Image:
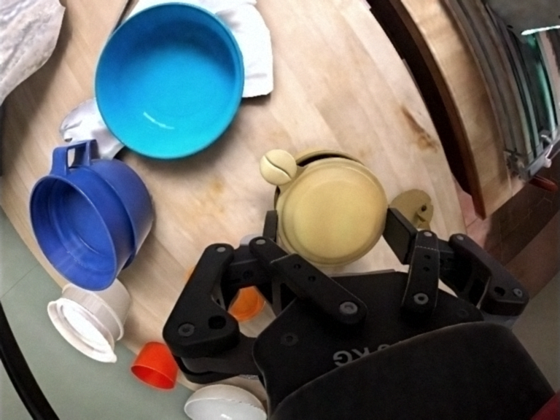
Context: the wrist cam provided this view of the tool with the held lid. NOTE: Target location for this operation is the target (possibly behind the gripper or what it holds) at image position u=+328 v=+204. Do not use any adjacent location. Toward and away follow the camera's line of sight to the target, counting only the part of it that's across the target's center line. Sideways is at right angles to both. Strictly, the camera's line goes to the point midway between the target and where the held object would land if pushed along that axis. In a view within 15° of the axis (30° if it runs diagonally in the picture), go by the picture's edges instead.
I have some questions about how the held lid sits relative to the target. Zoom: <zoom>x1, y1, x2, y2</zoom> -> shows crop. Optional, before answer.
<zoom>220, 90, 410, 280</zoom>
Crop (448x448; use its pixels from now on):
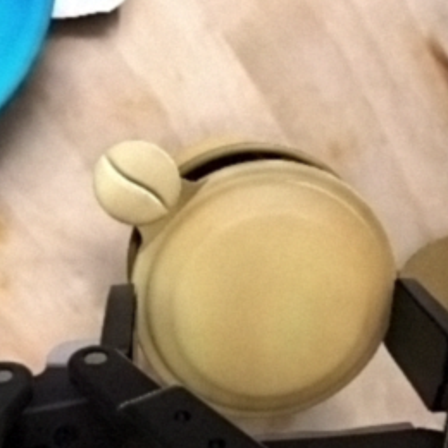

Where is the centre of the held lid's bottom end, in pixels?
(267,297)

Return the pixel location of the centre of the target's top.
(254,269)

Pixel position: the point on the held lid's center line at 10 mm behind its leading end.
(274,310)

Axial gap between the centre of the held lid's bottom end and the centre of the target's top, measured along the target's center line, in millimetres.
5.7 mm

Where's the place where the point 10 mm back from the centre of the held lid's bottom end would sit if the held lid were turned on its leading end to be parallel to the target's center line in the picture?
(274,313)

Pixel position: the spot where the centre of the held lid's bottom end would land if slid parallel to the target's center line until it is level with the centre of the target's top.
(263,288)

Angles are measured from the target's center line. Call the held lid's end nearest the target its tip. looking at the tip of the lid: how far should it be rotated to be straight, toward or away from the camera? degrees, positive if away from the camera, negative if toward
-5°

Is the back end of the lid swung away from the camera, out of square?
No

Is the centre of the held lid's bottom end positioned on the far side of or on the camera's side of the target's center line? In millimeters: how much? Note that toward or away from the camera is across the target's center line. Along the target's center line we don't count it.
Far side, 6.5 mm

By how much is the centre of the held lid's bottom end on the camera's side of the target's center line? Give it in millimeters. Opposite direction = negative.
-6.5
